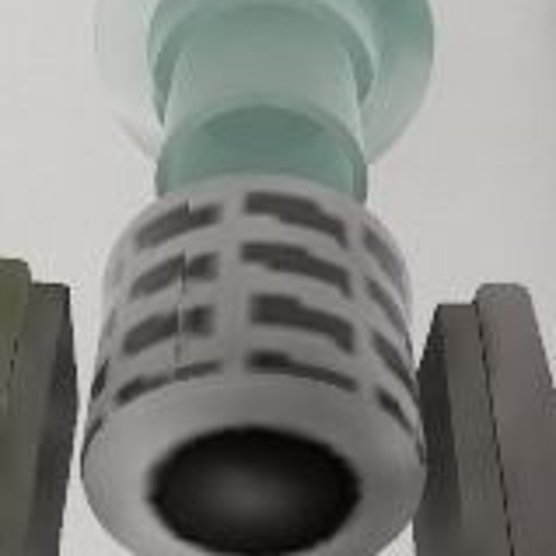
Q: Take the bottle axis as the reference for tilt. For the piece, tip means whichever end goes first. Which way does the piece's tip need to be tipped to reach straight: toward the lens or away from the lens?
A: Away from the lens, by 2°.
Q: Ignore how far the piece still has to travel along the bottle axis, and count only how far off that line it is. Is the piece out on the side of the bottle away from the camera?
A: Yes
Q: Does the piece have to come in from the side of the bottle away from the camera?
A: Yes
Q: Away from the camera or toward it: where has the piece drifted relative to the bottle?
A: Away from it
